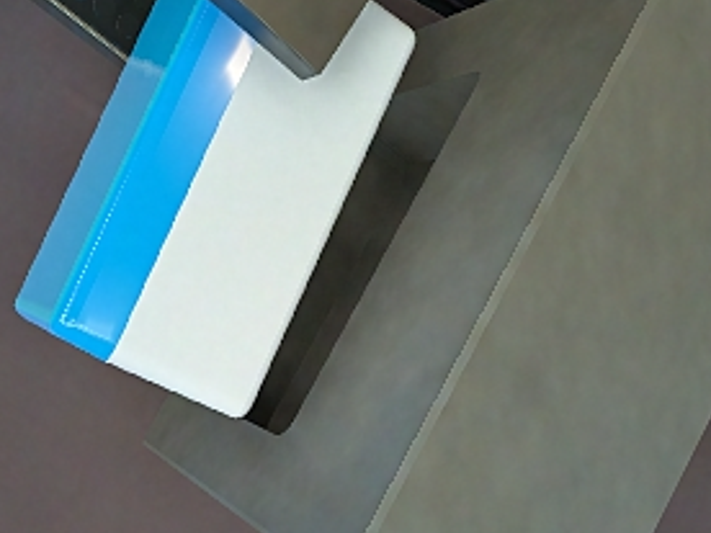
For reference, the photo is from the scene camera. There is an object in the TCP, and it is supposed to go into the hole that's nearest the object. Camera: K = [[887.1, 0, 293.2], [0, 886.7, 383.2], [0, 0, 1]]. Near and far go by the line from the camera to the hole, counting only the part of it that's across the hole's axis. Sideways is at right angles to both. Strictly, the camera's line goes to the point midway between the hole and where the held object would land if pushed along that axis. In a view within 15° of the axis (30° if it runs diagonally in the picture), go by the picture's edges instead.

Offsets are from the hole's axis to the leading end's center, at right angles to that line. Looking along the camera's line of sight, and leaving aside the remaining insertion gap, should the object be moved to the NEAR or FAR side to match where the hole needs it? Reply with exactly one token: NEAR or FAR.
FAR
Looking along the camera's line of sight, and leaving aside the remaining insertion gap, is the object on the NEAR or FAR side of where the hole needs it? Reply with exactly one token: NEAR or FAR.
NEAR
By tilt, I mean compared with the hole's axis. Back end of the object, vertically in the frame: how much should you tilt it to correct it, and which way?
5.2°, up
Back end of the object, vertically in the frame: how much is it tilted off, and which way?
5.2°, down
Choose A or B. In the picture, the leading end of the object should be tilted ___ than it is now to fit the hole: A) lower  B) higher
A
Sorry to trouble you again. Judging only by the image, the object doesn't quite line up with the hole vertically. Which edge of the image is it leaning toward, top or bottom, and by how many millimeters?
Bottom, 0.9 mm
